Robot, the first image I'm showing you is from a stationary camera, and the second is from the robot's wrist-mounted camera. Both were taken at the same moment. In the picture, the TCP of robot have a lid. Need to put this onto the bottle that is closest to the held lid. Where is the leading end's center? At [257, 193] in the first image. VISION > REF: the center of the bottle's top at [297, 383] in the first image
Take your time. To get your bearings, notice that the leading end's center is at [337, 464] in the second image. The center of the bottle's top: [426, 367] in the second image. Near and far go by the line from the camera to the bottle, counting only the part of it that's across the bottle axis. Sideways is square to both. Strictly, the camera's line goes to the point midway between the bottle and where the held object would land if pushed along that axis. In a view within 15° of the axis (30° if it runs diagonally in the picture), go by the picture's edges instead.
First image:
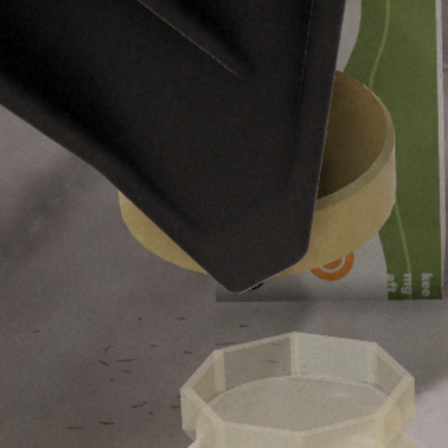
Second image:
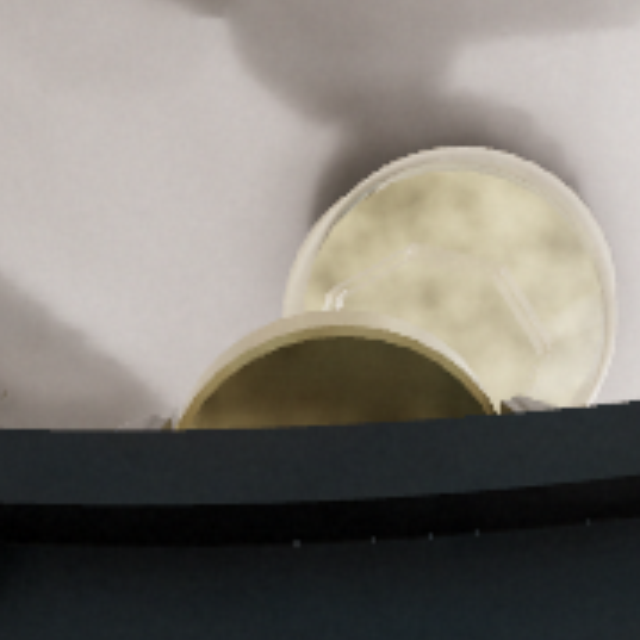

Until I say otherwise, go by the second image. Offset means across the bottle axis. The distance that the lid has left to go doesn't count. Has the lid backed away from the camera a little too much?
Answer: Yes
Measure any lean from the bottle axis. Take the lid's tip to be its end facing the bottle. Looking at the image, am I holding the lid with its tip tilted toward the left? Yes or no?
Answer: Yes
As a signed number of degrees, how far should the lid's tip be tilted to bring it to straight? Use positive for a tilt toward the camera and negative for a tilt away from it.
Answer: +7°
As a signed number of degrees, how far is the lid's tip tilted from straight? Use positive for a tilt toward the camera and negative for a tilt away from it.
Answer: -7°
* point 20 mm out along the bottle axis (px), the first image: [291, 248]
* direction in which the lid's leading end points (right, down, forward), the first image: [0.05, 0.74, 0.67]
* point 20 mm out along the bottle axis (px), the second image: [404, 411]
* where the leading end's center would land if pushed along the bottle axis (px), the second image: [372, 404]
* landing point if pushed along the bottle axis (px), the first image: [265, 359]
